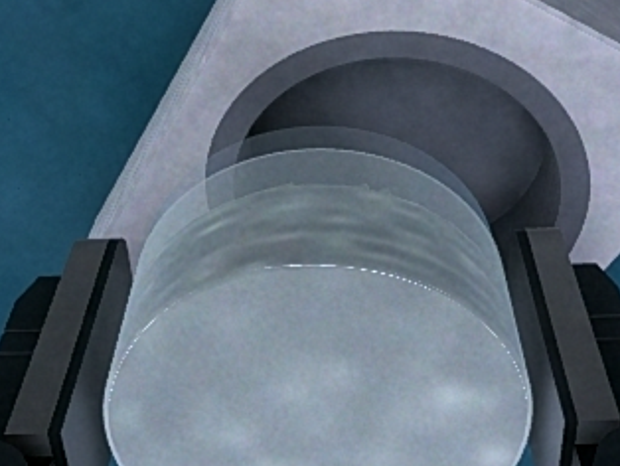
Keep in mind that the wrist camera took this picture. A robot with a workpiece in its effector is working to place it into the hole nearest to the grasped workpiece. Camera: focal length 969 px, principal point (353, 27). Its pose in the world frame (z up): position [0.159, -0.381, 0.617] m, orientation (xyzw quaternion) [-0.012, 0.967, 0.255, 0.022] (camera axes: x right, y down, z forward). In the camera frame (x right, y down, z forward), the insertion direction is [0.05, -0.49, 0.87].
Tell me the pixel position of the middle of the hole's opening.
(395, 197)

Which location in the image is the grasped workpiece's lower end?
(321, 271)

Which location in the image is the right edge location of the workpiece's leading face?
(493, 275)

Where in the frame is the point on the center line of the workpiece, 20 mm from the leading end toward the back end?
(319, 367)

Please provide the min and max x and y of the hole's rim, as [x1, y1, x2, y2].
[234, 57, 560, 315]

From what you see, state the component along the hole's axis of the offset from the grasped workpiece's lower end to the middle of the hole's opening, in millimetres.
19

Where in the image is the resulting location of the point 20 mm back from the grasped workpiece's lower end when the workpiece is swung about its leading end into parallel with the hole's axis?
(310, 371)

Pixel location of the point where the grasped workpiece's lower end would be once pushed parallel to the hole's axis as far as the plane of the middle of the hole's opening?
(329, 196)

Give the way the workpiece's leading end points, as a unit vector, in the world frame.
[0.07, 0.04, -1.00]

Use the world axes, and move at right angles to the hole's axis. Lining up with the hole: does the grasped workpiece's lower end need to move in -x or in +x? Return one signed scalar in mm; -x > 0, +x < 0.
12

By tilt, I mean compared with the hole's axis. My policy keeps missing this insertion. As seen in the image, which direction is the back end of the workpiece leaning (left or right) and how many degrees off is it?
Right, 4 degrees

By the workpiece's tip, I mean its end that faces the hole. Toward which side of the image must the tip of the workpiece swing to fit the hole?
Right

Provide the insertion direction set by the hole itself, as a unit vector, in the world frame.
[0.00, 0.00, -1.00]

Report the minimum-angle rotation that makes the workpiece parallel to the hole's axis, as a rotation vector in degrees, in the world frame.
[-2, 4, 0]

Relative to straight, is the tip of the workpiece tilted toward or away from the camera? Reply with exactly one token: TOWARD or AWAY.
AWAY

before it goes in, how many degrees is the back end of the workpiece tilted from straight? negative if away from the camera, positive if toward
+2°

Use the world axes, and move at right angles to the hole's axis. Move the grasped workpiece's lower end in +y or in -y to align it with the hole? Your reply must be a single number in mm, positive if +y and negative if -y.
-1

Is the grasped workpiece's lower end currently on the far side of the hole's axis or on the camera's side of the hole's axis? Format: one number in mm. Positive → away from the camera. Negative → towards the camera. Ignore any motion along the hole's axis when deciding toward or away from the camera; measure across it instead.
1
